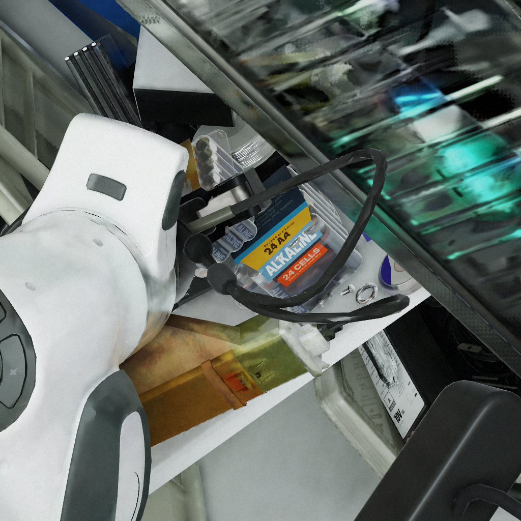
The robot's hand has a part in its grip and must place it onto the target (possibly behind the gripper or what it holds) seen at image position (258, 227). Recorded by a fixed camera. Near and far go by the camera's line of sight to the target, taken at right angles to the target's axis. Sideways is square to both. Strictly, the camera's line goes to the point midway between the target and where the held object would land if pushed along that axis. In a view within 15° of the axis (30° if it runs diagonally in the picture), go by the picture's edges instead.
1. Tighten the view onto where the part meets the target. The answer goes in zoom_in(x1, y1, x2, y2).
zoom_in(120, 110, 370, 360)
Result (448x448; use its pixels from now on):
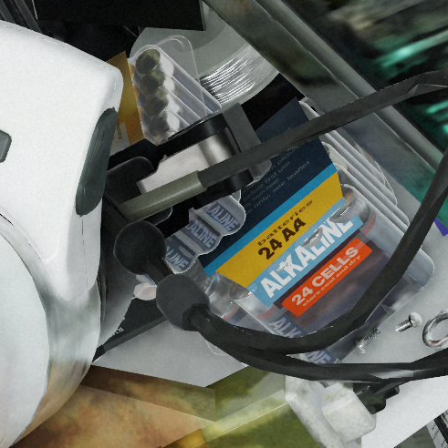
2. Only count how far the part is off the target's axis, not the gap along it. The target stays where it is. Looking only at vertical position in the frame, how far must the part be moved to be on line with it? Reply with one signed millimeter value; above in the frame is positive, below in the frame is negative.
+16 mm
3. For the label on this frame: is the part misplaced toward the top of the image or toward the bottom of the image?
Bottom
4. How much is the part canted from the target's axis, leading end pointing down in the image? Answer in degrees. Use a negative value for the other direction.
0
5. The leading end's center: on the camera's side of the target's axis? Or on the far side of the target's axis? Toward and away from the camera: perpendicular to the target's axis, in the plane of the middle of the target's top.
Far side
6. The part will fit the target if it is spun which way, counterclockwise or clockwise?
counterclockwise
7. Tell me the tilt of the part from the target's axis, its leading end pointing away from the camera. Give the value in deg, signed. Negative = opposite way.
11
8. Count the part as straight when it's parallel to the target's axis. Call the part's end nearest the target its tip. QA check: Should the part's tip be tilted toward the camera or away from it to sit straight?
The tip should be tilted 11° toward the camera.
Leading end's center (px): x=171, y=201
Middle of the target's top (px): x=248, y=209
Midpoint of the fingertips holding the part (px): x=150, y=175
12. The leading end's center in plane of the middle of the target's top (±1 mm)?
No
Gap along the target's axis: 24 mm
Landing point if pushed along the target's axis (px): x=213, y=237
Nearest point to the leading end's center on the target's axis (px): x=207, y=172
